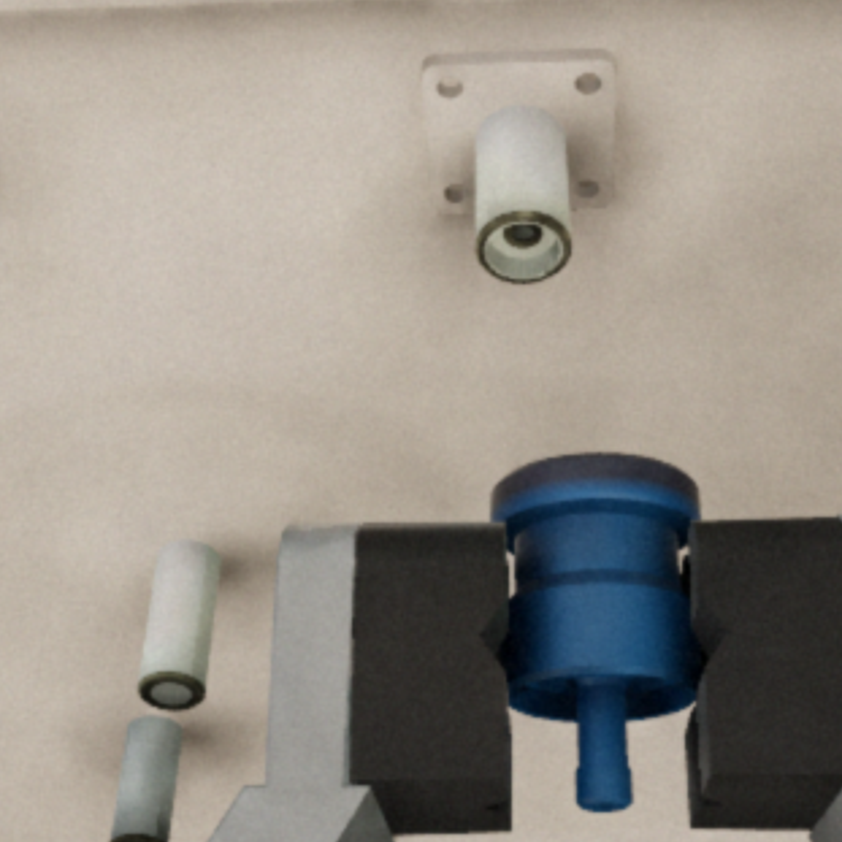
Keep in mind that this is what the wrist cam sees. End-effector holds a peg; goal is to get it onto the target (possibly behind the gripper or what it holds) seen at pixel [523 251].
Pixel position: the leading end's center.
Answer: [594, 490]
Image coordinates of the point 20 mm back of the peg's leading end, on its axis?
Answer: [603, 776]
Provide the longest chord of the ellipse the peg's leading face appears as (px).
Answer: 209 px
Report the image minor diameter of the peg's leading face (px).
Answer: 77 px
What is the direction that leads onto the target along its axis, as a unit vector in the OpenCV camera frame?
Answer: [-0.01, -0.74, 0.67]
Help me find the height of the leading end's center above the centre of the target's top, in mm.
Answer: 34.0 mm
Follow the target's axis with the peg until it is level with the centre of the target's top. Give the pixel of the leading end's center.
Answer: [575, 172]
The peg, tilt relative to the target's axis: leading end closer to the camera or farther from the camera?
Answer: Closer
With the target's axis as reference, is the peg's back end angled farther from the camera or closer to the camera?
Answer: Farther
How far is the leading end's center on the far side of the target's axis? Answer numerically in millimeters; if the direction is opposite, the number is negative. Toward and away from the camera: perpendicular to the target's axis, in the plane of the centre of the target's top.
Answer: -8.5
